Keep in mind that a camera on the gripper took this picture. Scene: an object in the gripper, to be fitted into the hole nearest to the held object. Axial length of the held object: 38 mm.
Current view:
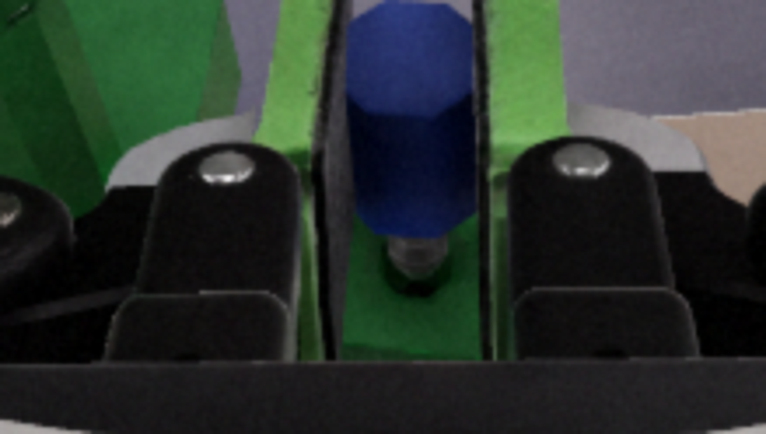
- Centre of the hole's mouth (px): [415, 256]
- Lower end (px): [418, 267]
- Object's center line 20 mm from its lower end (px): [413, 163]
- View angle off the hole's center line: 25°
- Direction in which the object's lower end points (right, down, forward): [0.06, 0.68, 0.73]
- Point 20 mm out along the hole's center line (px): [409, 178]
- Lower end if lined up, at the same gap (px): [414, 246]
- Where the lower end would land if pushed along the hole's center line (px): [419, 278]
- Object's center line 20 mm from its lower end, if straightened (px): [412, 188]
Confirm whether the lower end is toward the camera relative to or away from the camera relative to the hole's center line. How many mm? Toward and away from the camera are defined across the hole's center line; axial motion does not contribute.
3 mm toward
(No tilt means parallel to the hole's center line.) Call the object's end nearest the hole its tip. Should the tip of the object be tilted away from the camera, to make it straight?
Yes
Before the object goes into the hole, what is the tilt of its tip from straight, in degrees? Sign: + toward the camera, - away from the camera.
+9°
